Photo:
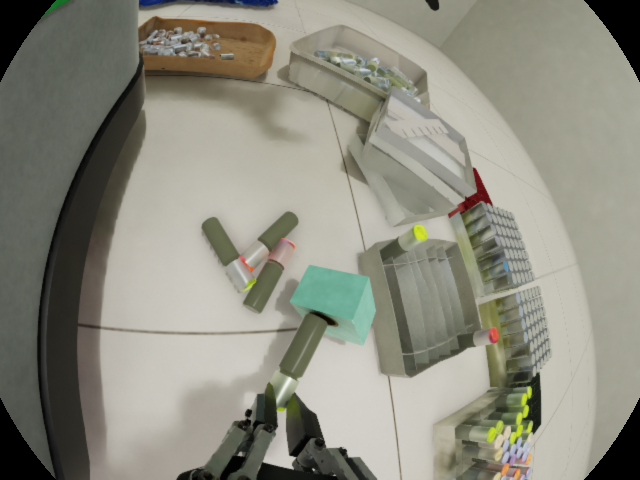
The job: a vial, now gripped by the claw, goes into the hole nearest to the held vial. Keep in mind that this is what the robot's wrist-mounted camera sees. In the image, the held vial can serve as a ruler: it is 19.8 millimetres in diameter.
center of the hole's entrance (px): (323, 319)
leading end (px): (317, 318)
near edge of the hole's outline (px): (325, 316)
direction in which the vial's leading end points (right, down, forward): [0.42, -0.77, 0.48]
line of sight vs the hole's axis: 74°
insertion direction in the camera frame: [0.40, -0.74, 0.54]
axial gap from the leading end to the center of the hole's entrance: 2.2 mm
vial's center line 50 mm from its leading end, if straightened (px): (289, 375)
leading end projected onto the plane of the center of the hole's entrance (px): (318, 316)

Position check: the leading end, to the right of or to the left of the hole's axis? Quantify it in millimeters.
left, 5.0 mm

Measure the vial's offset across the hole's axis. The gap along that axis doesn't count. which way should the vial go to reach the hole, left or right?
right

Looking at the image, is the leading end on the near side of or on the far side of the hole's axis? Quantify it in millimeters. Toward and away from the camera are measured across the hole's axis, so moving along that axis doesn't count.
Hard to tell from this view: somewhere between 12.0 mm to the near side and 1.0 mm to the far side. I'd look again from closer, or from another side.

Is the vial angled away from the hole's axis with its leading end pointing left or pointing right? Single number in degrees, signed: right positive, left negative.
1
